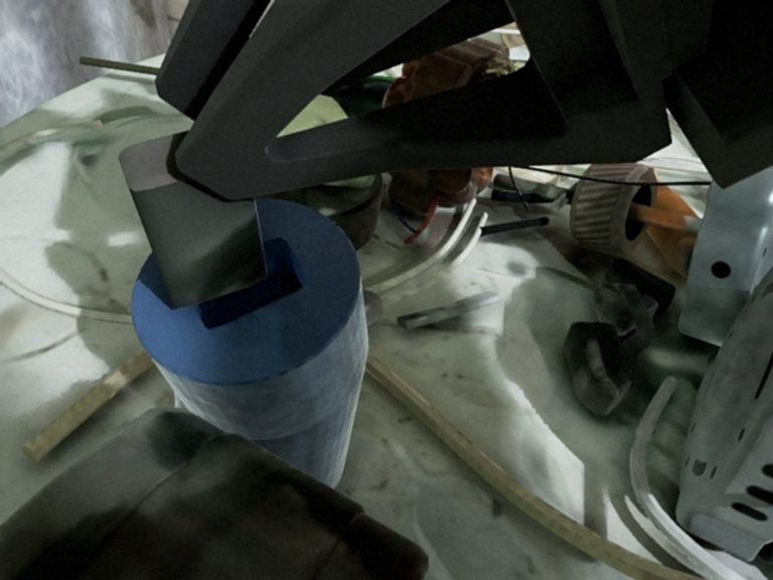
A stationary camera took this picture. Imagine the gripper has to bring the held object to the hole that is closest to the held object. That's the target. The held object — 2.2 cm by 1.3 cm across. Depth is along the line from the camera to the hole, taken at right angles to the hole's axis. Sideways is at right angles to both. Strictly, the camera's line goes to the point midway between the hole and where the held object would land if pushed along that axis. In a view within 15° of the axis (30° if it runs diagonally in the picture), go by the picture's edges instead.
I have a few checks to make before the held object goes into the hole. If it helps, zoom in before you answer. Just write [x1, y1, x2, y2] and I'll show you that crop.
[40, 60, 370, 390]
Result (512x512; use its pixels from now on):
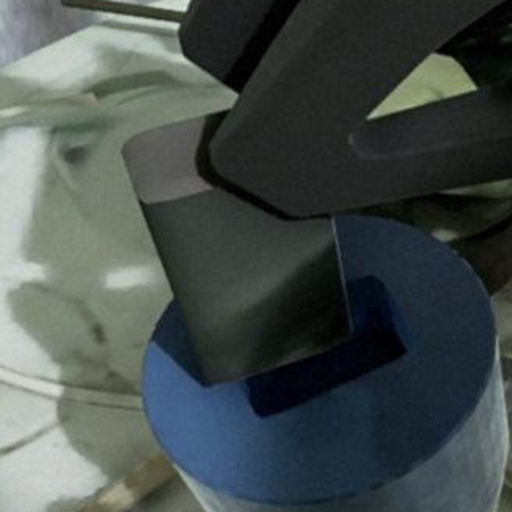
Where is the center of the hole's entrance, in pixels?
[319, 342]
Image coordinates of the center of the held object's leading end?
[273, 338]
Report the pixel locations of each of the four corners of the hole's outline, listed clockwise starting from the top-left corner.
[216, 339], [375, 269], [423, 346], [256, 424]
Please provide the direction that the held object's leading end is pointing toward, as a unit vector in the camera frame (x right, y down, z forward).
[-0.04, 0.63, 0.78]
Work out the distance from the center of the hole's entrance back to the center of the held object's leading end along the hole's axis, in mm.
1.9 mm
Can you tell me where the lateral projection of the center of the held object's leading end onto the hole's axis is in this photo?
[316, 335]
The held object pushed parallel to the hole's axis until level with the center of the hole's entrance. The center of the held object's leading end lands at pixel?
[276, 345]
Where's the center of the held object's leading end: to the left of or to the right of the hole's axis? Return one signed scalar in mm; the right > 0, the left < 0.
-6.0
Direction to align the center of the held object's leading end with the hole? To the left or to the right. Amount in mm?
right, 6.0 mm
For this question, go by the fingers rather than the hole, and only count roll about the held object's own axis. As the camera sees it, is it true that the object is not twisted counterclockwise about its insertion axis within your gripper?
No
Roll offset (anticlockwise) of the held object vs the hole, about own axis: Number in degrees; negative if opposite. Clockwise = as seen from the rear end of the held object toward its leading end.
-3
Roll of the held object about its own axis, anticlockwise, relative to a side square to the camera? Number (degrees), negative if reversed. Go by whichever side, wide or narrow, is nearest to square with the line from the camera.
5
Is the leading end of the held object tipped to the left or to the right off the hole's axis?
left
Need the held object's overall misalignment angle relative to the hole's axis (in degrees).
6°
